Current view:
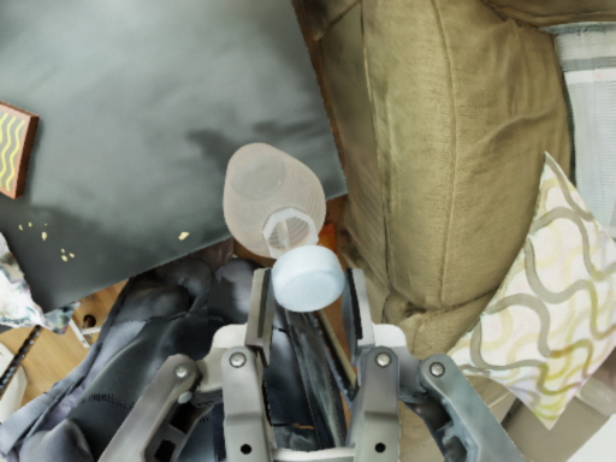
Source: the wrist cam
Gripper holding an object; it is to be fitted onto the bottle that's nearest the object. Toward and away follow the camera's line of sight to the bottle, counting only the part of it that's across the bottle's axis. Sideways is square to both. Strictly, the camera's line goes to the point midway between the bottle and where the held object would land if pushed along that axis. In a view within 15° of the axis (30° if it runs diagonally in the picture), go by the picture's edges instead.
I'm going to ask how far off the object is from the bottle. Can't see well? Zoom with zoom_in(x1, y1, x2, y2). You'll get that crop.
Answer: zoom_in(210, 190, 350, 330)
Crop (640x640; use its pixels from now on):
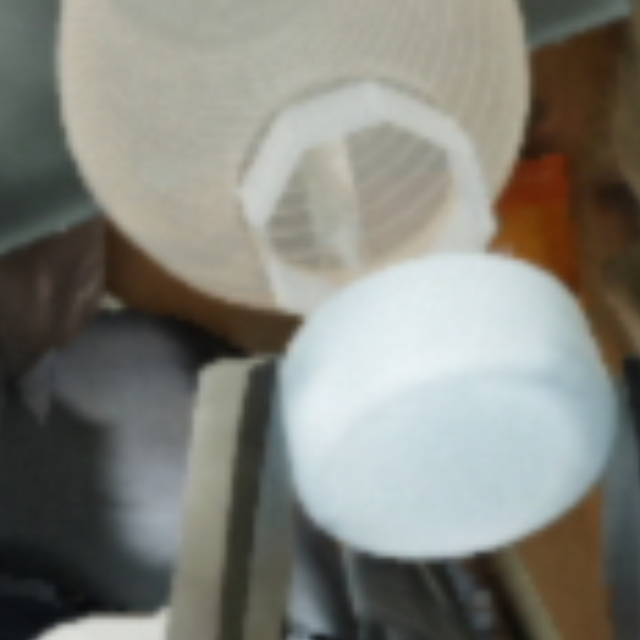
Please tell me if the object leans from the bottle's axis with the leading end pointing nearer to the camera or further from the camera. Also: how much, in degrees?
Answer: 17° nearer
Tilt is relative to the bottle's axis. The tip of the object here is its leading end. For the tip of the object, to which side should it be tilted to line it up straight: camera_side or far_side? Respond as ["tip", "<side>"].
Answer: ["tip", "far_side"]
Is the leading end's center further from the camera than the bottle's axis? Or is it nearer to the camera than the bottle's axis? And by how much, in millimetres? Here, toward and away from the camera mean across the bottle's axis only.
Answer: 12 mm further
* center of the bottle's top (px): x=375, y=228
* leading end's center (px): x=434, y=366
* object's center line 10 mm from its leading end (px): x=457, y=446
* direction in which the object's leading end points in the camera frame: [-0.22, -0.64, 0.74]
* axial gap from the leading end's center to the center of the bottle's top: 9 mm
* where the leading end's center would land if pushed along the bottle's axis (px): x=414, y=326
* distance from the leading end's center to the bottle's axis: 12 mm
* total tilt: 19°
